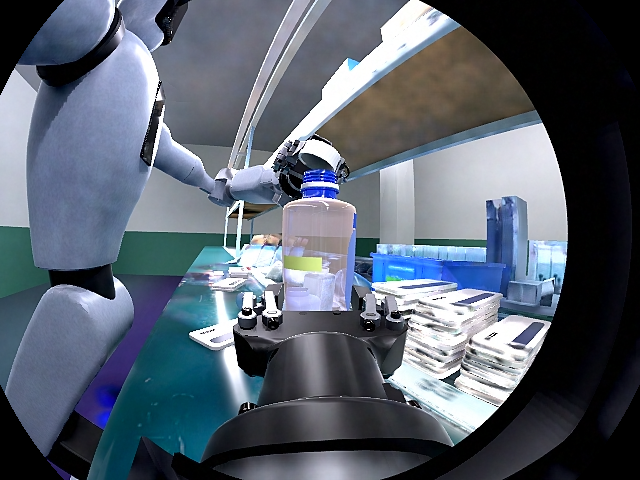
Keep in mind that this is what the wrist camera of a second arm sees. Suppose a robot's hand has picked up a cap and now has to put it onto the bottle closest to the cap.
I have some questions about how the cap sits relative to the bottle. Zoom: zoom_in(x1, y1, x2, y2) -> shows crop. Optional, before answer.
zoom_in(250, 110, 350, 210)
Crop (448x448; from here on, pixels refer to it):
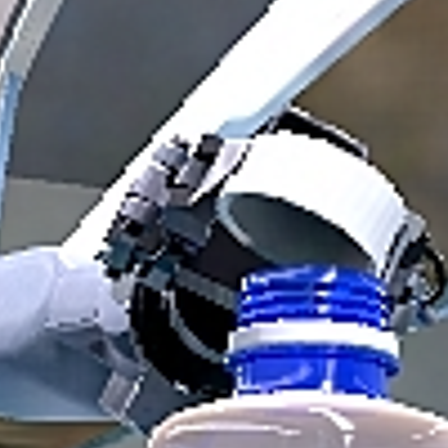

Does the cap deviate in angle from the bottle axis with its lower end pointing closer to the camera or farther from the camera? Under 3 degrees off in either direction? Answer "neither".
closer

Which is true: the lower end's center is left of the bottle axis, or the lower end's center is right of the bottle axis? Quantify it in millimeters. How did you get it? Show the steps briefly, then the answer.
Lower end at [296, 241], bottle at [313, 285]
Gap along the axis ≈ 8.1 mm
Pushed straight on, it lands at [295, 279]
Its miss has a component of 18.9 px left
Scale that way ≈ 4.86 px/mm
Offset = 18.9 / 4.86 = 3.9 mm
Answer: left, 3.9 mm

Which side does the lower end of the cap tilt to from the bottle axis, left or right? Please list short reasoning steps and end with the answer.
Lower end at [296, 241]
10 mm back along its center line: [316, 202]
If it were straight, that would be at [297, 196]
The difference has a component of 19.0 px right
At about 4.81 px/mm, that's 19.0 / 4.81 = 4.0 mm
Its upper end leans asin(4.0 / 10) = 24° that way, so its lower end points left
Answer: left
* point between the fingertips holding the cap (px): [323, 195]
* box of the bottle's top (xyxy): [241, 264, 386, 303]
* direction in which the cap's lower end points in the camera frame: [-0.42, 0.90, -0.09]
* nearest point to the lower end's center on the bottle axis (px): [314, 248]
